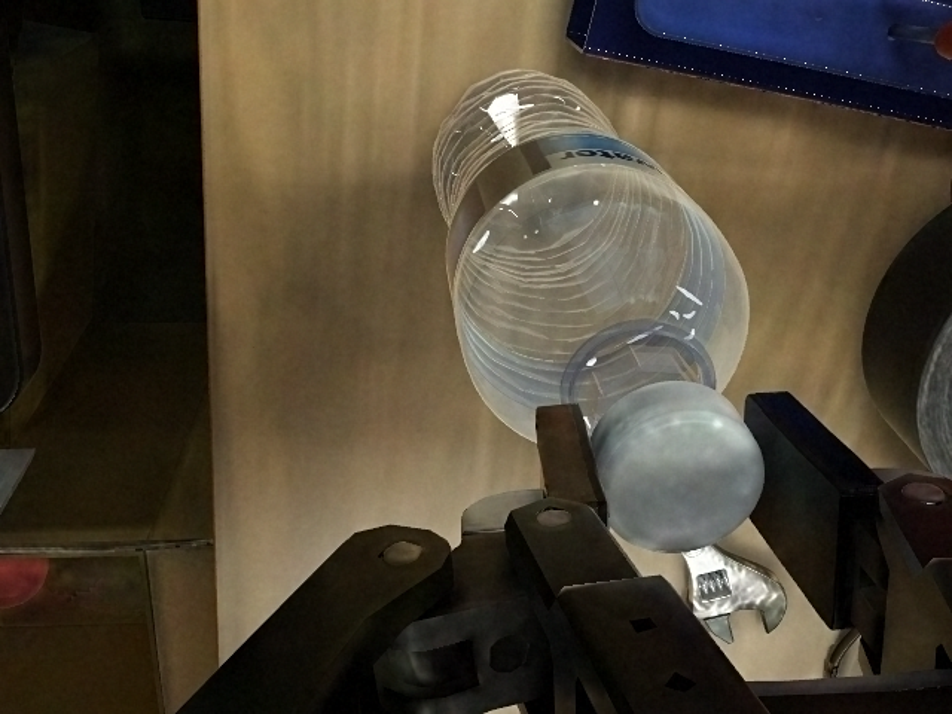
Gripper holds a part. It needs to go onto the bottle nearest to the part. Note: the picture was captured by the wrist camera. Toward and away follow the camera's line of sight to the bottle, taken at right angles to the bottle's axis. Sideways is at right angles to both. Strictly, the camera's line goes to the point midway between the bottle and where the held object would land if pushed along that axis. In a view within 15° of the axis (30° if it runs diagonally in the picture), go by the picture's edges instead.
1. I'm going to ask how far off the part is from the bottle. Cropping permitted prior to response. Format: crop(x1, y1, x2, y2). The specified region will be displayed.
crop(520, 260, 810, 550)
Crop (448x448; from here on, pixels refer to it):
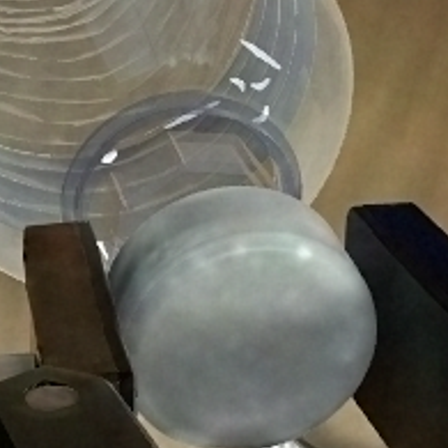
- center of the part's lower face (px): (224, 295)
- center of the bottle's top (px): (201, 240)
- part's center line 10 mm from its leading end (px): (246, 351)
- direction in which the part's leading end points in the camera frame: [-0.05, -0.48, 0.88]
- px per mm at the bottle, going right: 8.7
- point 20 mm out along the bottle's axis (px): (244, 334)
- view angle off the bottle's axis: 32°
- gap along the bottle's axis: 16 mm
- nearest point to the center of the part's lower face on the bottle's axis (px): (235, 314)
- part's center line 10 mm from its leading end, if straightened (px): (248, 347)
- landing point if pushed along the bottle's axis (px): (191, 223)
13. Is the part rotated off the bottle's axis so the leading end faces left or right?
right
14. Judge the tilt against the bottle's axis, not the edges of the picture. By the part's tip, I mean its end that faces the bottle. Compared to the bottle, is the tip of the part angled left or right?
Right.
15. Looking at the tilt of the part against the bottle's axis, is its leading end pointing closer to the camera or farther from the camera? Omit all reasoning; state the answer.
closer
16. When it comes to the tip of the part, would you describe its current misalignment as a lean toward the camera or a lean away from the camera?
Toward
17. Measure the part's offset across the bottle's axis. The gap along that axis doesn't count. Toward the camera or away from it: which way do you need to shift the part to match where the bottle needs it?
Away
